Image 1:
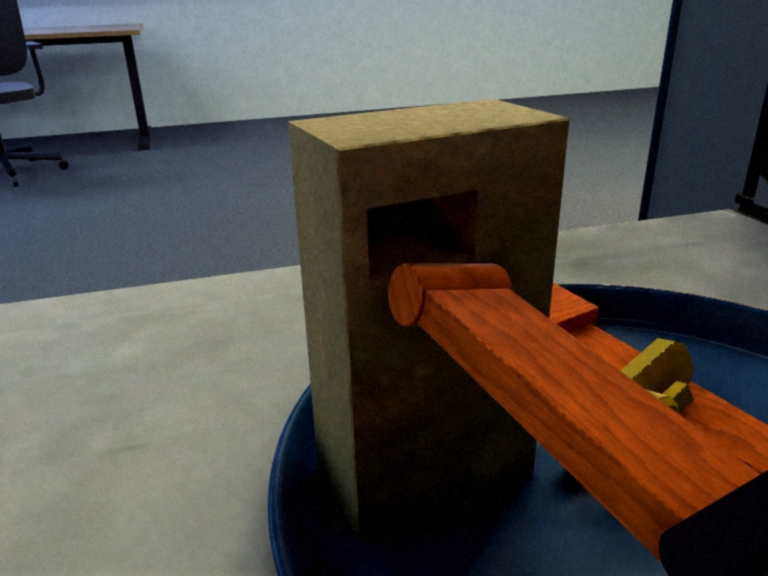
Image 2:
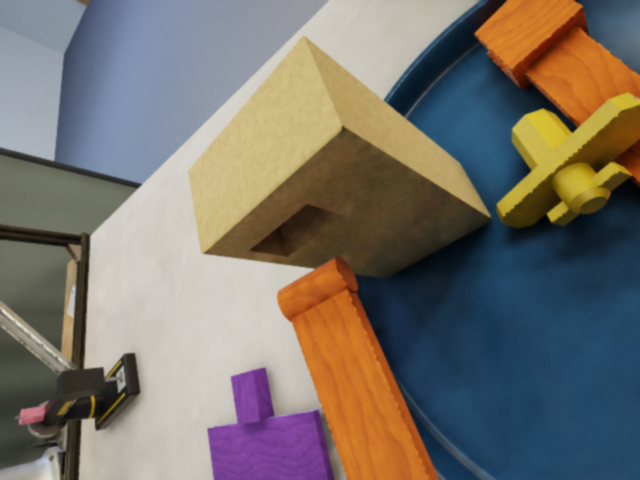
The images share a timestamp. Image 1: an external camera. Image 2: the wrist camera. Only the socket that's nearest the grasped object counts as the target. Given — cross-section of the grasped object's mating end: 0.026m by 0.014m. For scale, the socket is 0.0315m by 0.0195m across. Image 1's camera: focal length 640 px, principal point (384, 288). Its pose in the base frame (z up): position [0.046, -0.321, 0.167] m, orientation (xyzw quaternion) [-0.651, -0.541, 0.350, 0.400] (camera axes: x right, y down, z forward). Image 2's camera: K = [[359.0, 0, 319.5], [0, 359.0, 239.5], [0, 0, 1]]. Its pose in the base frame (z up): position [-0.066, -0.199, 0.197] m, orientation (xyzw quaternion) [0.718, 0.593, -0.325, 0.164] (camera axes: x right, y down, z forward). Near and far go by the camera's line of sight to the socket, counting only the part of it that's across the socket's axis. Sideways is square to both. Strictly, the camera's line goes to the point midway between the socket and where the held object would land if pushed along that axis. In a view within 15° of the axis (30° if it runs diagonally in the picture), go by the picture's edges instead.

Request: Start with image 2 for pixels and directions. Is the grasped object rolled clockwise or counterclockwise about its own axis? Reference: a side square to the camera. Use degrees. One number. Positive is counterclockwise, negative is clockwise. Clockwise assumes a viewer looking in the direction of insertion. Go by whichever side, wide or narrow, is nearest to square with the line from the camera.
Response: 24
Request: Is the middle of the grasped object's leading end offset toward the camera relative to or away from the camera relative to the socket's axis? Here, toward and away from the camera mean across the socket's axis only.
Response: away
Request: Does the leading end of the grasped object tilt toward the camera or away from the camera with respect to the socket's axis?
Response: toward
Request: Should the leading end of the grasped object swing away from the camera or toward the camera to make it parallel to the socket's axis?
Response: away
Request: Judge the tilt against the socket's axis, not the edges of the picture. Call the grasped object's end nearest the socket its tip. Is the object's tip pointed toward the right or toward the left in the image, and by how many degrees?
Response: Toward the left, 5°
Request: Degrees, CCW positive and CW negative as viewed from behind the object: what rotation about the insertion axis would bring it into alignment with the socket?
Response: 13°
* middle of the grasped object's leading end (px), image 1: (435, 280)
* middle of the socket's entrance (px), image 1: (424, 235)
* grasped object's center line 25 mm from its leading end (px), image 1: (496, 332)
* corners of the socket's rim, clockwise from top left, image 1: (366, 208), (477, 189), (474, 258), (369, 282)
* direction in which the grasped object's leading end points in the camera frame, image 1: [-0.46, -0.45, 0.76]
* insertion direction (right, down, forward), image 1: [-0.43, -0.38, 0.82]
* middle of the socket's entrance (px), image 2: (296, 233)
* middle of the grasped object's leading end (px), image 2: (310, 273)
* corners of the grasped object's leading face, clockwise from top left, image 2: (276, 288), (334, 254), (344, 258), (288, 290)
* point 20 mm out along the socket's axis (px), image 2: (311, 283)
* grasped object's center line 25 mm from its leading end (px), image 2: (336, 338)
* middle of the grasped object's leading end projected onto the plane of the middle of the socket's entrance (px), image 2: (300, 241)
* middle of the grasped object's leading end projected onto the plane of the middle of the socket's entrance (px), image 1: (409, 261)
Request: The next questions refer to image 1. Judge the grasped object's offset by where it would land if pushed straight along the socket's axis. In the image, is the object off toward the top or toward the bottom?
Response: Bottom
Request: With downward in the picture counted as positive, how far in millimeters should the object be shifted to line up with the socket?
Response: -7.5 mm
